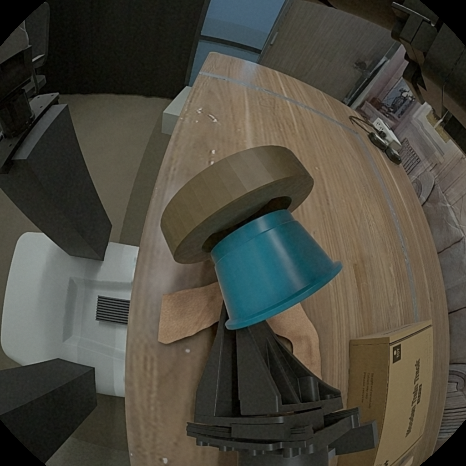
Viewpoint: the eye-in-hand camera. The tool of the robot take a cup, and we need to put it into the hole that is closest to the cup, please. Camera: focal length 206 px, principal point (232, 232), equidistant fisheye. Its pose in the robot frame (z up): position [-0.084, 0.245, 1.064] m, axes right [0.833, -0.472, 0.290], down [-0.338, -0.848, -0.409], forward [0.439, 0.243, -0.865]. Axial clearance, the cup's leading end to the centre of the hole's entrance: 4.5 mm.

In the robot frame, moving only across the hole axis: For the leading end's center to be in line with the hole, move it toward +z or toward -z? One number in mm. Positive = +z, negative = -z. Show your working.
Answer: Move to the right ≈ 0.8 mm, along [0.85, 0.00, 0.52]
Move further from the camera ≈ -3.2 mm, along [0.52, 0.00, -0.85]
z: 0.8 × 0.52 + -3.2 × -0.85 = 3.1 mm
=> +3.1

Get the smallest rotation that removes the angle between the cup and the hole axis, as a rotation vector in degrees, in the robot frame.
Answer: [1, 0, 1]

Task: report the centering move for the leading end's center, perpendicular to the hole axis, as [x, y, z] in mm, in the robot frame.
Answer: [-0.9, 0.0, 3.1]

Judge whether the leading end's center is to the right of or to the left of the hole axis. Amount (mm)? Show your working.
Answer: Leading end at (251, 234), hole at (248, 227)
Gap along the axis ≈ 4.5 mm
Pushed straight in, it lands at (247, 228)
Its miss has a component of 1.4 px to the left
Scale that way ≈ 1.66 px/mm
Offset = 1.4 / 1.66 = 0.8 mm
=> Left, 0.8 mm

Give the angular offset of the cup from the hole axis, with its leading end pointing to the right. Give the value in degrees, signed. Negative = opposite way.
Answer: +1

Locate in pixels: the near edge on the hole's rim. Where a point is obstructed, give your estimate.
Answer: (240, 213)

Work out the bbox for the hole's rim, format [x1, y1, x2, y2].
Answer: [201, 196, 291, 252]

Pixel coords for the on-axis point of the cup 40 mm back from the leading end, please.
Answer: (283, 293)

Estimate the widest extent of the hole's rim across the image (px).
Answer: 103 px

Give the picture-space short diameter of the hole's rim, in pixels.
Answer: 25 px

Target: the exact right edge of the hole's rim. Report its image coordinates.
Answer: (291, 201)

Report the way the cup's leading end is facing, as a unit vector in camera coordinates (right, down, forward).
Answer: [-0.45, -0.85, 0.26]

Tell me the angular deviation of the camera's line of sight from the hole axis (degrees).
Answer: 77°

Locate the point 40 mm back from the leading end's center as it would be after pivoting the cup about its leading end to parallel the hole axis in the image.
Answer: (284, 292)
